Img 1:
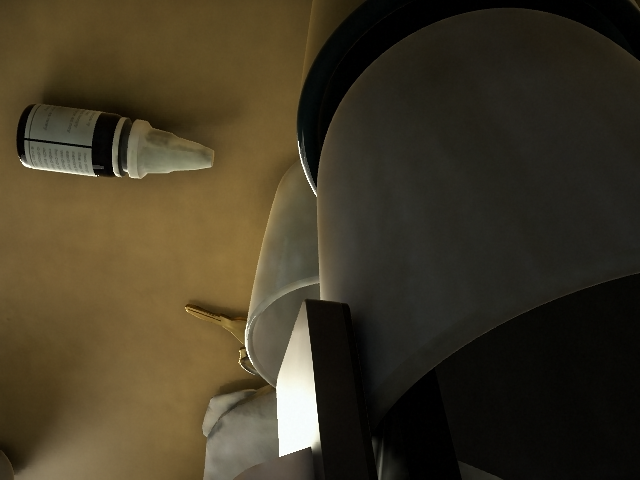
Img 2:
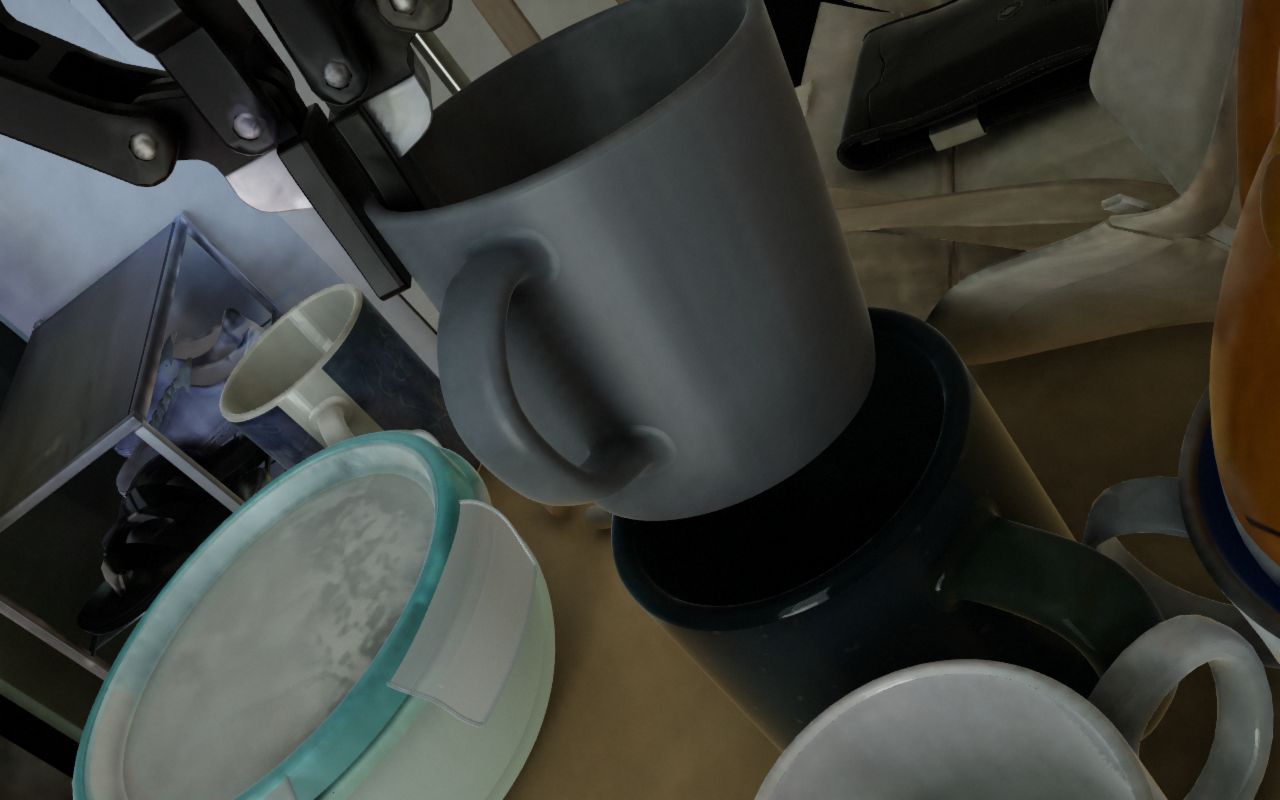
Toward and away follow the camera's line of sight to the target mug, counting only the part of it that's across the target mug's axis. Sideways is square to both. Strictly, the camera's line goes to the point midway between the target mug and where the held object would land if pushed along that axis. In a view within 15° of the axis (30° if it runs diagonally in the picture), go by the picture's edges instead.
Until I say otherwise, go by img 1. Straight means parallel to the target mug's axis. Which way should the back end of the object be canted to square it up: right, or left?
It should be canted left.

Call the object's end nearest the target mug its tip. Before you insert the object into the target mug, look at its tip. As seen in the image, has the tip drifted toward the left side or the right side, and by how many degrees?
The left side, 9.4 degrees

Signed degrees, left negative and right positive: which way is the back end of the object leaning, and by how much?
+9.4°

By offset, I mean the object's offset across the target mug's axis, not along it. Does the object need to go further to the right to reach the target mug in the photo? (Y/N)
Y

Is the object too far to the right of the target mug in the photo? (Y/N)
N

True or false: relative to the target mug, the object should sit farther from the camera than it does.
True

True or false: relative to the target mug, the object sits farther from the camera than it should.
False
